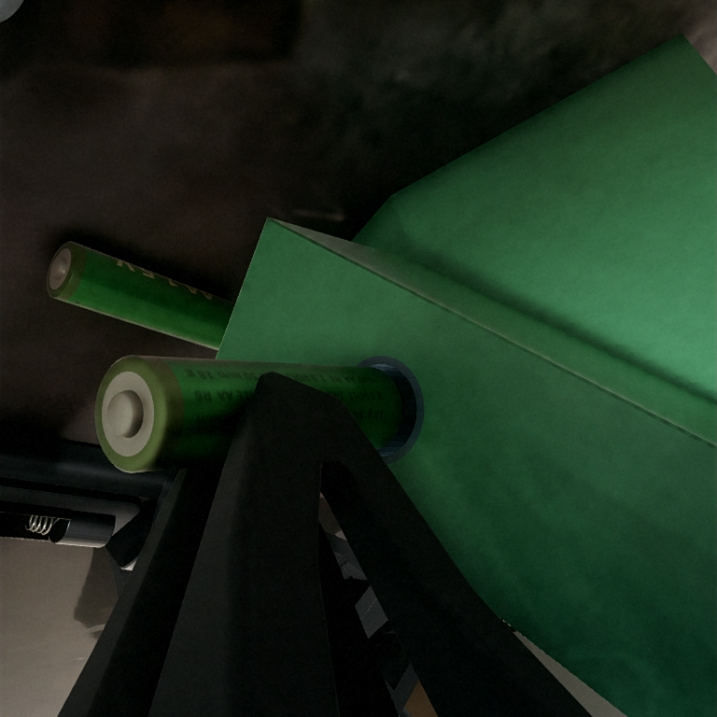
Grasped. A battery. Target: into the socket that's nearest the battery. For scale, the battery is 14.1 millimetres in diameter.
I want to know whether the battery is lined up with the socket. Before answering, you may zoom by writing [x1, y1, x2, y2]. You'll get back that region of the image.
[90, 170, 500, 580]
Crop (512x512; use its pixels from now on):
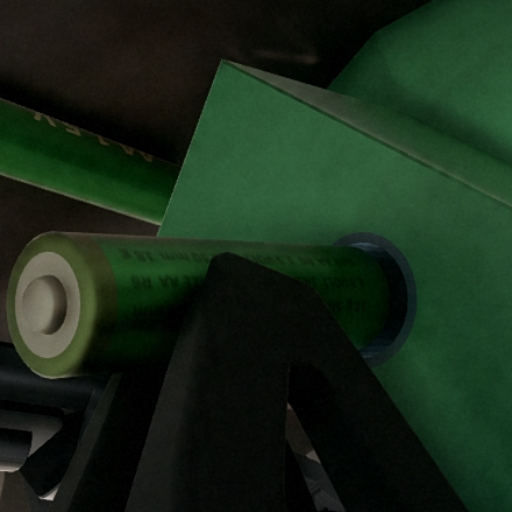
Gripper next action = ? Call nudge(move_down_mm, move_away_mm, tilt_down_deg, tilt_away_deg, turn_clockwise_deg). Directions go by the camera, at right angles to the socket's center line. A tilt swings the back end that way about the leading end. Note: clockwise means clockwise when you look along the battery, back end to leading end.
nudge(0.1, -1.6, -2, 1, 0)
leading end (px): (349, 298)
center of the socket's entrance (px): (360, 300)
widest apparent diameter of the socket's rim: 115 px
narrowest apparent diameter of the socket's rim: 91 px
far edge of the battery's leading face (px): (308, 297)
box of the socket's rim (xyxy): [316, 242, 407, 357]
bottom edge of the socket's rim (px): (358, 358)
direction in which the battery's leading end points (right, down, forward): [0.61, 0.04, 0.79]
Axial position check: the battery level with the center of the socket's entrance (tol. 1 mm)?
yes
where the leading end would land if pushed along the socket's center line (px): (351, 298)
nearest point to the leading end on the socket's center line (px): (358, 299)
